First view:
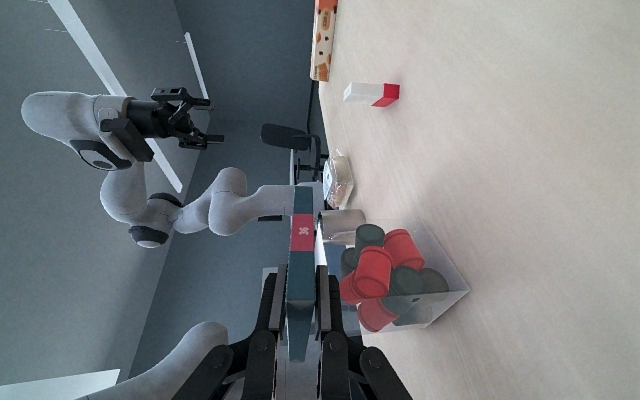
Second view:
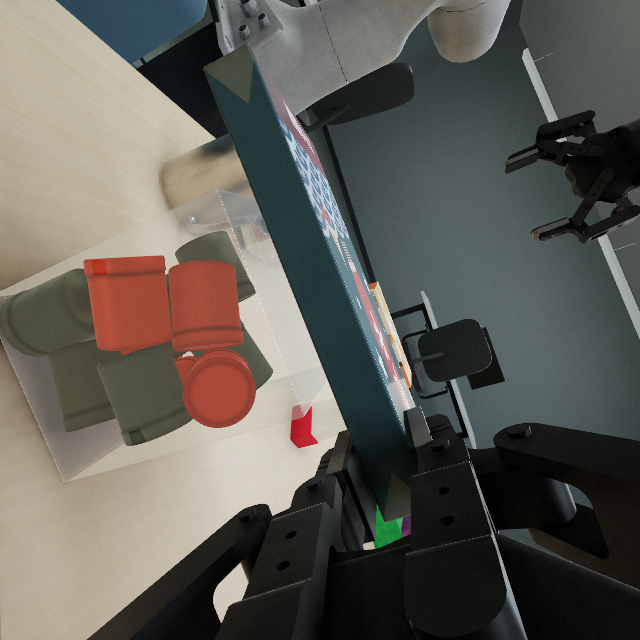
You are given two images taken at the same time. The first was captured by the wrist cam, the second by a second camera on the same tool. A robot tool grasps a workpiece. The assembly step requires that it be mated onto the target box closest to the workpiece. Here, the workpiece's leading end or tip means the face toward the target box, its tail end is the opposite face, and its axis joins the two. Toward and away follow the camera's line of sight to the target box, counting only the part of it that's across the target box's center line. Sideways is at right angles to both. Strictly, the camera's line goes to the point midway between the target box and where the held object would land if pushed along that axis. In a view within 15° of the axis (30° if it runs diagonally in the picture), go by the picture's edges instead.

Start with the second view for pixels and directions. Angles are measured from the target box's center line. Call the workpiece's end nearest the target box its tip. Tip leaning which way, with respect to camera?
Toward the camera.
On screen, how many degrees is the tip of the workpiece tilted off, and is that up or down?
2°, down
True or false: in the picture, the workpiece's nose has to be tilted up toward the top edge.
True
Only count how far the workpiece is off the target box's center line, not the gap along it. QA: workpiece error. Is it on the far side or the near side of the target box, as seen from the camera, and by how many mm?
Near side, 3 mm
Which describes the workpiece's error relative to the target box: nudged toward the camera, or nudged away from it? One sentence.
It's nudged toward the camera.
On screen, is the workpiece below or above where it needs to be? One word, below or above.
below
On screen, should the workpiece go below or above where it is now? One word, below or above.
above
